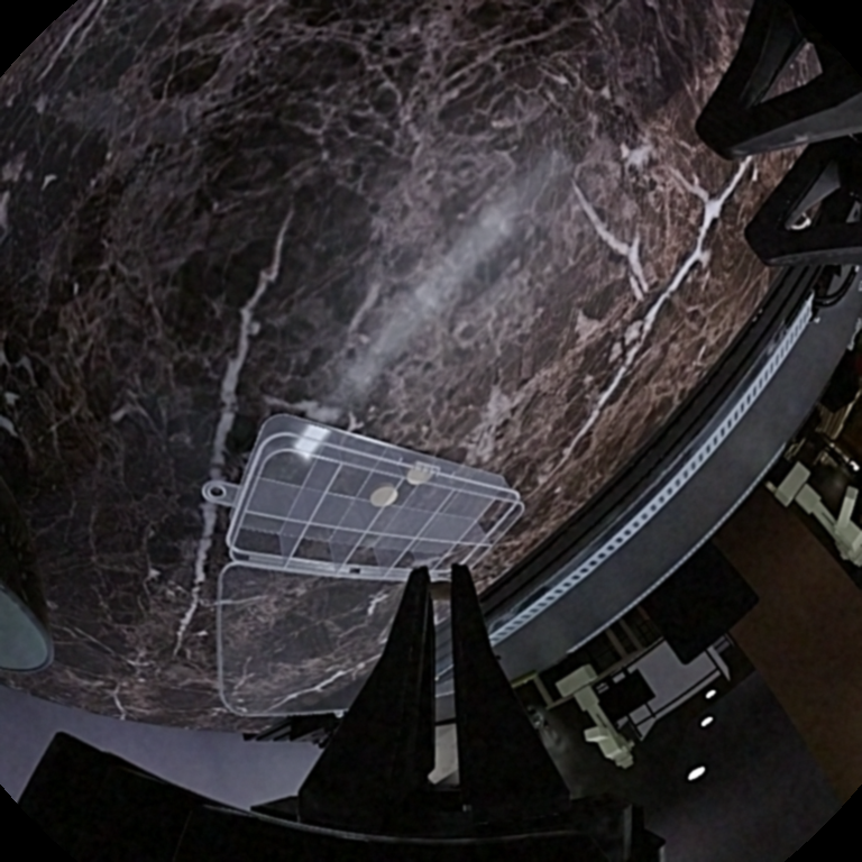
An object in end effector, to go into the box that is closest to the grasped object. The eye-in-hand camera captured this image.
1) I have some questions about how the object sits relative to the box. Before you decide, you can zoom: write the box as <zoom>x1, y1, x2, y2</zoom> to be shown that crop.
<zoom>280, 410, 480, 610</zoom>
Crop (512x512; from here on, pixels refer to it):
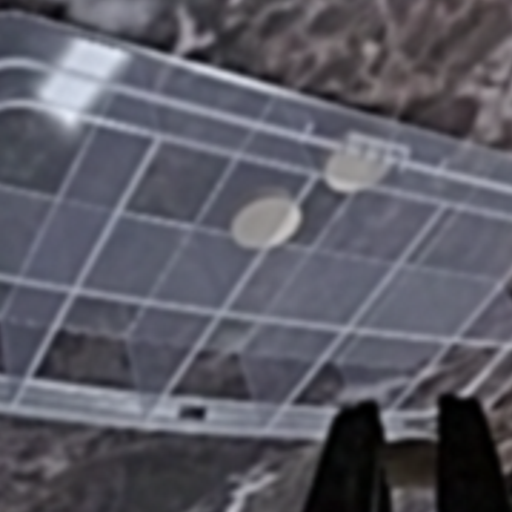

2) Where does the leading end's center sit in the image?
(415, 445)

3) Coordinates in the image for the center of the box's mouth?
(333, 259)

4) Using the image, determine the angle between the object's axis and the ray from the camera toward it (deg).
66

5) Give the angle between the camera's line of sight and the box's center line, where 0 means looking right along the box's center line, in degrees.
52

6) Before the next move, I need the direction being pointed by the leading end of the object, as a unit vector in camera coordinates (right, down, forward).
[0.00, -0.68, 0.73]

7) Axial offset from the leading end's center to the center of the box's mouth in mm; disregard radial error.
35.1 mm

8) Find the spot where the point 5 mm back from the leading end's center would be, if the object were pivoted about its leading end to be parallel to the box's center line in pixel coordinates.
(429, 475)

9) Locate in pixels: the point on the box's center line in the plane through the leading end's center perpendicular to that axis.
(417, 443)

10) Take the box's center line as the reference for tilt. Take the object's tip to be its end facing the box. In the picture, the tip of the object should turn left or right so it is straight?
left

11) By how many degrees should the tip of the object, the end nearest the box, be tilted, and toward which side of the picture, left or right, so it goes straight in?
22° to the left

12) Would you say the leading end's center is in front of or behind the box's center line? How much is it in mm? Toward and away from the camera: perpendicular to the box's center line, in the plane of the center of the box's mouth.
0.2 mm behind
